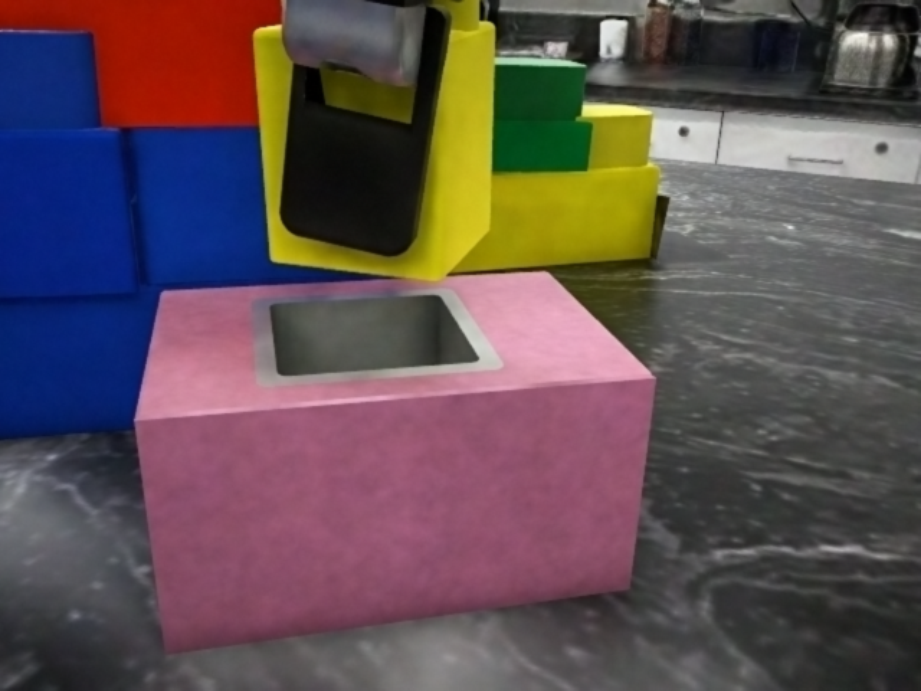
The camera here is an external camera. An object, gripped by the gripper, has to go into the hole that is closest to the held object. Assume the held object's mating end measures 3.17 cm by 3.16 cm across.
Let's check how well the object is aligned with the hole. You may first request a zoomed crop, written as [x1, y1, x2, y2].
[180, 0, 650, 470]
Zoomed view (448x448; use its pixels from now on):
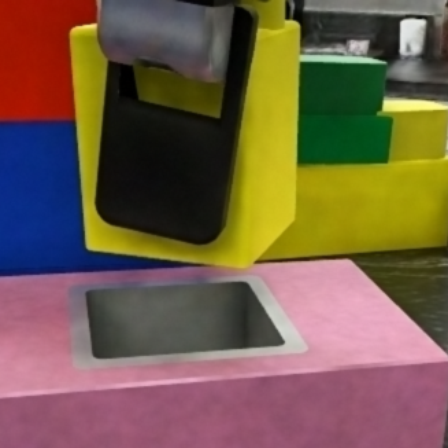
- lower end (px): [196, 233]
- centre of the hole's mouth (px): [179, 315]
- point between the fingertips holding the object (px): [192, 201]
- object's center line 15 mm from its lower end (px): [194, 155]
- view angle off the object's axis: 72°
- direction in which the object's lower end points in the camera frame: [-0.01, 0.91, 0.42]
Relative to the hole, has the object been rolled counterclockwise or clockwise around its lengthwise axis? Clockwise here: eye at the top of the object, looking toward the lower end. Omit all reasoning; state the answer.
clockwise
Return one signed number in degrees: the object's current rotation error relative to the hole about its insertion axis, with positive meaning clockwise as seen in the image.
31
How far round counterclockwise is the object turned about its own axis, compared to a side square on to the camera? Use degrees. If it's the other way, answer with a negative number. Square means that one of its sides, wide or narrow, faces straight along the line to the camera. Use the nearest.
-22
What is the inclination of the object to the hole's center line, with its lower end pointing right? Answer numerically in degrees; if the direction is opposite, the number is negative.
1
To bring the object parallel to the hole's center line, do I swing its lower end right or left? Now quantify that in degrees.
left, 1°
